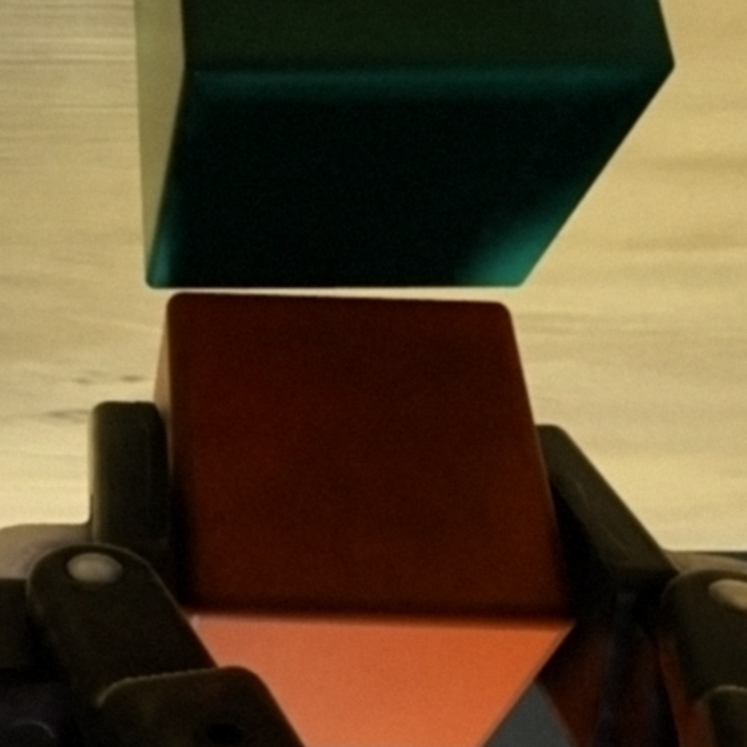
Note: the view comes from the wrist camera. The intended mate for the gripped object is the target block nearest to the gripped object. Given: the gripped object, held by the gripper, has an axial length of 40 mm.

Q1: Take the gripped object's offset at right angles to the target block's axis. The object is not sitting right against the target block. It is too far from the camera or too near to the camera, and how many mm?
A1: Too far from the camera, by 18 mm.
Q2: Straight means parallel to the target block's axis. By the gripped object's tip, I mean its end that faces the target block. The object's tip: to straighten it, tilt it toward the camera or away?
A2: Toward, by 11°.
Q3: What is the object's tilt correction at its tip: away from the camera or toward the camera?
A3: The tip needs 11° toward the camera.
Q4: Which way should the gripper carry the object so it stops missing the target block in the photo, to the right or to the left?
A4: It should carry it to the right.
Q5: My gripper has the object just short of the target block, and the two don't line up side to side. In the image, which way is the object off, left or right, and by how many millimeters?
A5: Left, 10 mm
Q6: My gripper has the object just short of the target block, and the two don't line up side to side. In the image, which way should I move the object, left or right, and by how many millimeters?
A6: Right, 10 mm
